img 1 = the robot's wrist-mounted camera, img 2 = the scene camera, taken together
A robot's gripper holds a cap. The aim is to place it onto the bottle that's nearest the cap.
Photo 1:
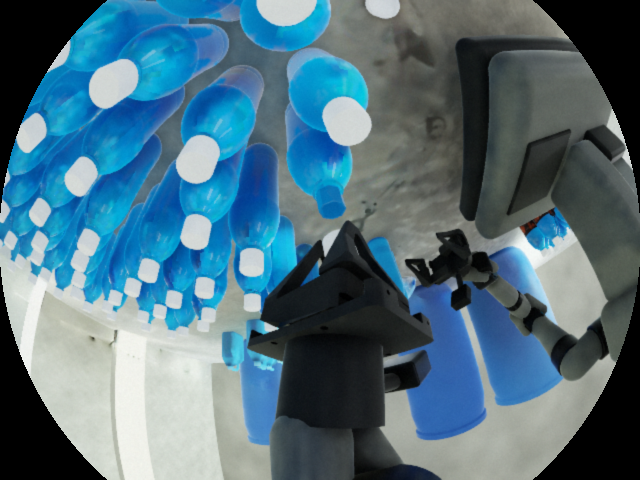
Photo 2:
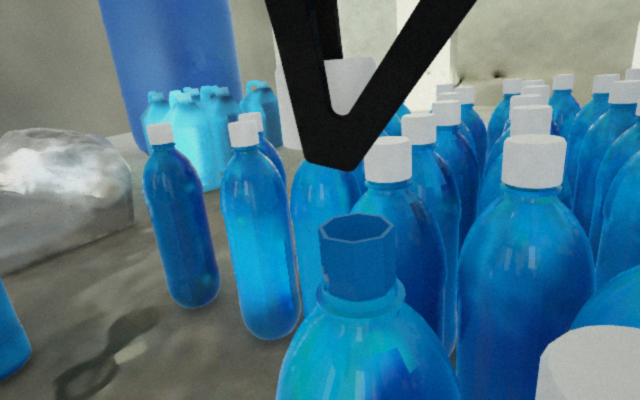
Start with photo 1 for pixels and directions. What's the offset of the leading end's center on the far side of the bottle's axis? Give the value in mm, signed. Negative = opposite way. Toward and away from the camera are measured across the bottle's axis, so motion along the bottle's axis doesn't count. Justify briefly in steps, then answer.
Photo 1: leading end at [339, 240], bottle at [332, 210]
Photo 2: leading end at [330, 139], bottle at [355, 226]
Let g be the gap along the axis, d the offset away from photo 1's camera, and s the offset to the right in photo 1
s ≈ -0.2 mm
In photo 1 it looks 26.7 mm out along the axis: 0.74 g + 0.68 d = 26.7
In photo 2 it looks -6.2 mm across the axis (right is positive): -0.76 d - 0.65 s = -6.2
Solving: g = 28.4 mm, d = 8.3 mm
Final answer: 8.3
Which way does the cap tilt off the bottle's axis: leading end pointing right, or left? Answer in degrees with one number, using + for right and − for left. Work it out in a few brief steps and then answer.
Leading end at [339, 240]
10 mm back along its center line: [342, 249]
If it were straight, that would be at [342, 250]
The difference has a component of 0.0 px left
At about 1.19 px/mm, that's 0.0 / 1.19 = 0.0 mm
Its tail end leans asin(0.0 / 10) = 0° that way
Final answer: 0
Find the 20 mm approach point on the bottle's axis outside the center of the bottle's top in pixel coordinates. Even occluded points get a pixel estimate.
[336, 226]
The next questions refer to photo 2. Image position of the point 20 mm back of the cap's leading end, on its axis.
[325, 74]
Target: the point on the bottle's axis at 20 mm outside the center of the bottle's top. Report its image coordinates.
[351, 168]
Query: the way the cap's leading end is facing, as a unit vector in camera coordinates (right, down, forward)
[0.08, 0.94, 0.33]
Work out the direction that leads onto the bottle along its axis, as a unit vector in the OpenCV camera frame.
[0.09, 0.94, 0.33]
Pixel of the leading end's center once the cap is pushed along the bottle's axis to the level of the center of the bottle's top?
[337, 221]
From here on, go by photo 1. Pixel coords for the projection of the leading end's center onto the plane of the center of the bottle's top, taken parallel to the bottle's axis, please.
[333, 216]
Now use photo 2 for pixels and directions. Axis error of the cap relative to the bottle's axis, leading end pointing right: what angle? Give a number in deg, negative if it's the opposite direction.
-1
